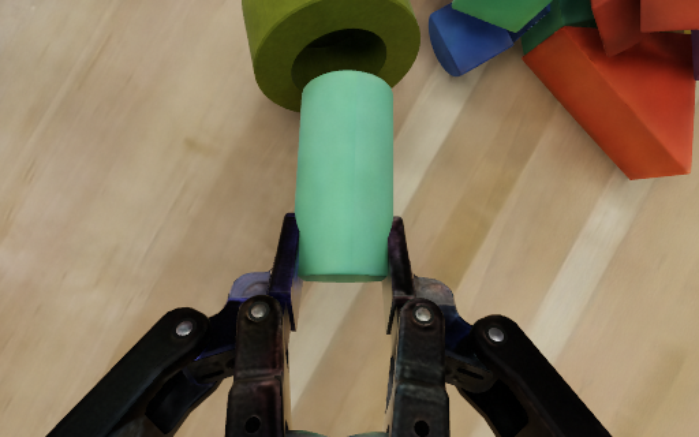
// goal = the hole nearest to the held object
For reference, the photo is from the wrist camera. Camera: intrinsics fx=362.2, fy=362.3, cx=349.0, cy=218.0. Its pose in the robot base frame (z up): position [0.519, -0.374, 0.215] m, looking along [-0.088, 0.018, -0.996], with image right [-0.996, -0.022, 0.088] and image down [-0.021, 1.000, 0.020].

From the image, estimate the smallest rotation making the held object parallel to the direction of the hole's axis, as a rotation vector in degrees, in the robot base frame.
[3, -4, 14]
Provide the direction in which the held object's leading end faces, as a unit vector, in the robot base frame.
[-0.02, -0.97, -0.25]
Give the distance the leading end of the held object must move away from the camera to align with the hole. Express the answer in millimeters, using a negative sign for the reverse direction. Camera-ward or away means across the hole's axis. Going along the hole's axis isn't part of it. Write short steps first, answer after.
Leading end at [347, 96], hole at [339, 66]
Gap along the axis ≈ 12.5 mm
Pushed straight in, it lands at [340, 71]
Its miss has a component of 4.8 px away from the camera
Scale that way ≈ 1.58 px/mm
Offset = 4.8 / 1.58 = 3.0 mm
Answer: -3.0
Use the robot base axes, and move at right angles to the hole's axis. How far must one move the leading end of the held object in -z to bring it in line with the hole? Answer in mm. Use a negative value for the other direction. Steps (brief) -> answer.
Move right ≈ -0.1 mm, along [-0.95, -0.28, 0.16]
Move away from the camera ≈ -3.0 mm, along [-0.23, 0.25, -0.94]
z: -0.1 × 0.16 + -3.0 × -0.94 = 2.8 mm
Answer: -2.8
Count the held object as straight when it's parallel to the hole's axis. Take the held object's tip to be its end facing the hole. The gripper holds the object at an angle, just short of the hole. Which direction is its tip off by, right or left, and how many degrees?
Right, 14 degrees
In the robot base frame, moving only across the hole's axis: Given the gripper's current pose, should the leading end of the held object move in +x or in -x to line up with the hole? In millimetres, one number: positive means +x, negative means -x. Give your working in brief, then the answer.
Move right ≈ -0.1 mm, along [-0.95, -0.28, 0.16]
Move away from the camera ≈ -3.0 mm, along [-0.23, 0.25, -0.94]
x: -0.1 × -0.95 + -3.0 × -0.23 = 0.8 mm
Answer: 0.8
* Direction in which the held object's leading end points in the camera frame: [0.02, -0.97, 0.24]
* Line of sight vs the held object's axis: 58°
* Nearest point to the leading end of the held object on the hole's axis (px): [346, 92]
